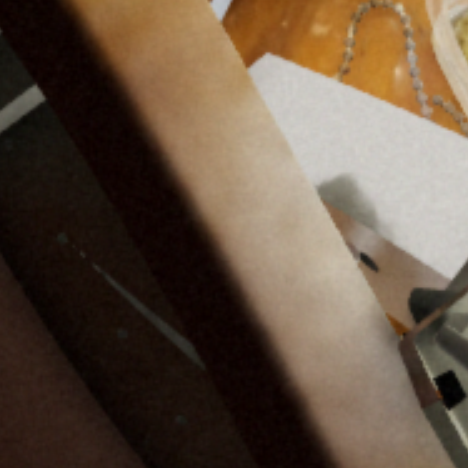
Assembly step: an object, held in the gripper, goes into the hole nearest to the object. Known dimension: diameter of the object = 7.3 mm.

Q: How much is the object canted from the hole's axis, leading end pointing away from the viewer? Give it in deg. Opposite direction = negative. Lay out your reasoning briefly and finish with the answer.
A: If it were straight, the object would be seen about 75° from end-on
It's seen about 62° from end-on
Its back end leans 75 - 62 = 13° toward the viewer, so its leading end points away from the viewer
Answer: 13

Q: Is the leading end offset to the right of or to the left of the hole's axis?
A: left

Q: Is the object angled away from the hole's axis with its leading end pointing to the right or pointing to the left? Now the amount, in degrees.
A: 8 degrees right

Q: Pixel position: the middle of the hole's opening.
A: (367, 261)

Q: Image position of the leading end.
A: (352, 250)

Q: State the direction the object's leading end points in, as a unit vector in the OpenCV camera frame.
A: [0.71, -0.53, 0.46]

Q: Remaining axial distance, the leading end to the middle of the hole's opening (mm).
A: 1.3 mm

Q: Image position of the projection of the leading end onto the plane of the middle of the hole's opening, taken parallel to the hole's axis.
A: (355, 247)
